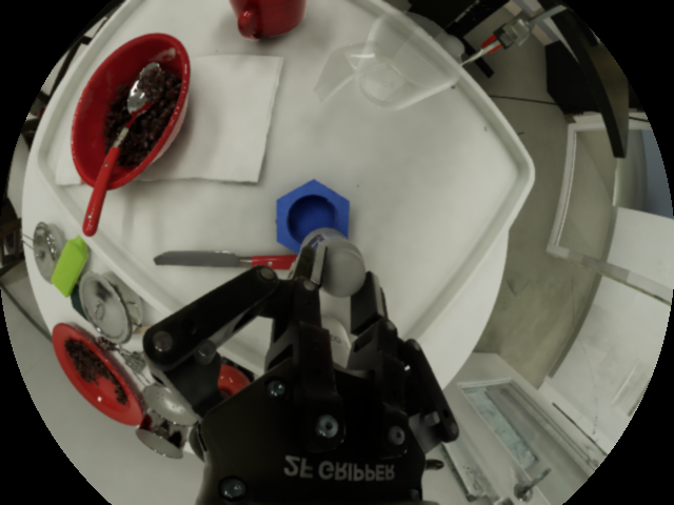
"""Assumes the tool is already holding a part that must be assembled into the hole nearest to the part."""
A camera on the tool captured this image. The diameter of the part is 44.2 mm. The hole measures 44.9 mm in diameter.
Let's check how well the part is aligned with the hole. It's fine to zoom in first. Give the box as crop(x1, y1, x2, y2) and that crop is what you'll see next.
crop(220, 160, 390, 330)
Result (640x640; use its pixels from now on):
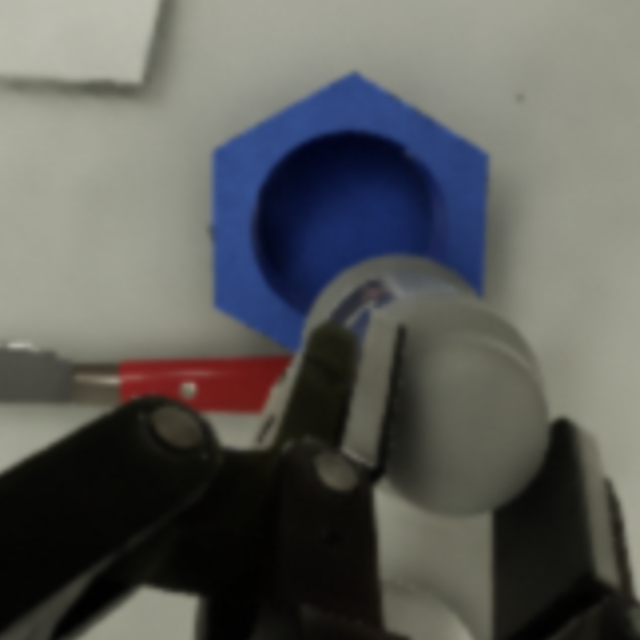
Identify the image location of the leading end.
(397, 350)
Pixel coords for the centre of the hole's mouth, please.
(350, 229)
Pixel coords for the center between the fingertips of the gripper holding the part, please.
(451, 409)
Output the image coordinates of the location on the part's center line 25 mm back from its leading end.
(416, 373)
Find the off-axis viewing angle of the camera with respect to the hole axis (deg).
7
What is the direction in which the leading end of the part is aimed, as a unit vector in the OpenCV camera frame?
[-0.20, -0.19, 0.96]
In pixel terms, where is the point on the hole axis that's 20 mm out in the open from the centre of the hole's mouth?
(355, 241)
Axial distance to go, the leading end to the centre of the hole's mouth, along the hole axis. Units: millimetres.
Unclear when looking along the axis: about 0 to 8 mm. A side view would settle it.
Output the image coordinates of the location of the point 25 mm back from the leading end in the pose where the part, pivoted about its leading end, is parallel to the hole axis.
(410, 381)
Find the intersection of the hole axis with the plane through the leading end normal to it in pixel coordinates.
(351, 231)
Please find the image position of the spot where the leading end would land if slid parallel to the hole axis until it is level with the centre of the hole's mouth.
(395, 346)
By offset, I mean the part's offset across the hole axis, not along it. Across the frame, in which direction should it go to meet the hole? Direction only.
left
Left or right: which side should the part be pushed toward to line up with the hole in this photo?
left
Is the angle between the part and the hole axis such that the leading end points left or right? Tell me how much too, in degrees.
3° left
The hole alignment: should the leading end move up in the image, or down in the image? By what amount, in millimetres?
27.6 mm up
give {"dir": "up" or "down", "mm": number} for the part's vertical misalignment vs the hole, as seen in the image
{"dir": "down", "mm": 27.6}
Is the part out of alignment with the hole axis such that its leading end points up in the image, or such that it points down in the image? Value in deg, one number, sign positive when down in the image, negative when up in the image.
3
